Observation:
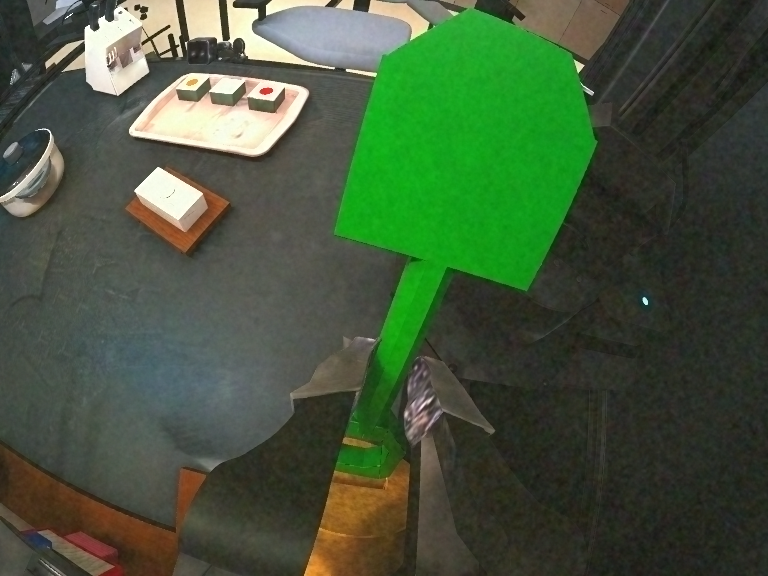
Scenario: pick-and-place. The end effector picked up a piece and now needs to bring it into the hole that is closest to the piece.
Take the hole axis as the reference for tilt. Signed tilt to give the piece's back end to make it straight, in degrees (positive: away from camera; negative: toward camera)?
+26°
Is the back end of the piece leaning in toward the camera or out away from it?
toward
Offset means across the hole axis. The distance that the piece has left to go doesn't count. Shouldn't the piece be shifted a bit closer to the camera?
No
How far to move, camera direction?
5.0 mm away from the camera.
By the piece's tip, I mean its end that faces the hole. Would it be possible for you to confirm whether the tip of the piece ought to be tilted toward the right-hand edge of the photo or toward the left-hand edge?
It ought to be tilted toward the right-hand edge.
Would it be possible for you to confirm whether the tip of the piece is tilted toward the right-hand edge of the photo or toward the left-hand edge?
It is tilted toward the left-hand edge.
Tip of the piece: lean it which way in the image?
Right
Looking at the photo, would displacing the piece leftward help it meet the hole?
No
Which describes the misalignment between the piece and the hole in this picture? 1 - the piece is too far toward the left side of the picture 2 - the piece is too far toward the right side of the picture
1
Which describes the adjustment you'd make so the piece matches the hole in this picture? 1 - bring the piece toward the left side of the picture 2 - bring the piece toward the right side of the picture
2
